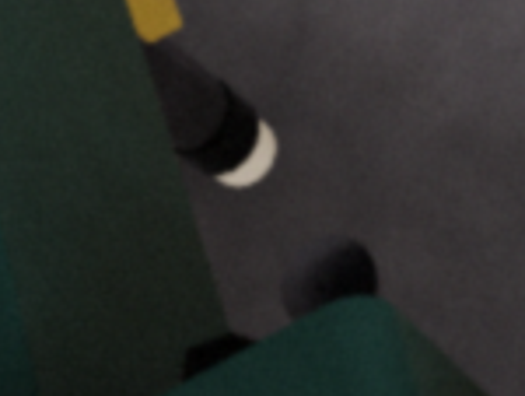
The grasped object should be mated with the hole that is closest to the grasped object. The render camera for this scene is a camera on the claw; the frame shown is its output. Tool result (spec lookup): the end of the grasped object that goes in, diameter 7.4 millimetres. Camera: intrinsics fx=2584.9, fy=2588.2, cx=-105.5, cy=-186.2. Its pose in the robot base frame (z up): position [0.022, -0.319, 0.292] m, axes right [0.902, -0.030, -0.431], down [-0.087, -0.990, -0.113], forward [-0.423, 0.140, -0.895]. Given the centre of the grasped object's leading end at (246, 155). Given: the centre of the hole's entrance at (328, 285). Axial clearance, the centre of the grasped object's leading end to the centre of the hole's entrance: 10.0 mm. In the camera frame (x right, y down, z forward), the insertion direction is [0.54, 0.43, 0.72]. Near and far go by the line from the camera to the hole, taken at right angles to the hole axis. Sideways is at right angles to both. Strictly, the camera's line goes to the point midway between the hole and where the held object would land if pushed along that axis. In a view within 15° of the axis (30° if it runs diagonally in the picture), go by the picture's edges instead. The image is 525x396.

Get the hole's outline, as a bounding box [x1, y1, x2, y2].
[281, 234, 377, 335]

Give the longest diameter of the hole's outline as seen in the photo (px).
104 px

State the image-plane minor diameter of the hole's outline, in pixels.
92 px

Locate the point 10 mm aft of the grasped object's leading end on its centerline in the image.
(193, 113)

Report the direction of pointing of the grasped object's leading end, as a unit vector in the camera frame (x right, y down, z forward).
[0.55, 0.45, 0.71]

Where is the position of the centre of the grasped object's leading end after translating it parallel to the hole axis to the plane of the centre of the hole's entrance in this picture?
(296, 193)

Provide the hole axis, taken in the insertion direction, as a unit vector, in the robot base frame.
[0.14, -0.34, -0.93]

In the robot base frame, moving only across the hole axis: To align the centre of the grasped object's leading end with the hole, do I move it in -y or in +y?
-y

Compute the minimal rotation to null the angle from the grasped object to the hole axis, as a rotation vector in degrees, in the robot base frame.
[1, 1, 0]

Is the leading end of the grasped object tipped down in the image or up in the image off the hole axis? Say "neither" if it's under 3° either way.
neither

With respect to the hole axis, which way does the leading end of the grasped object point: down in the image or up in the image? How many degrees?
down, 1°

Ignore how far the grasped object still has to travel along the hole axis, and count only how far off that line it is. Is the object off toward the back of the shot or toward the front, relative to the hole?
Toward the back
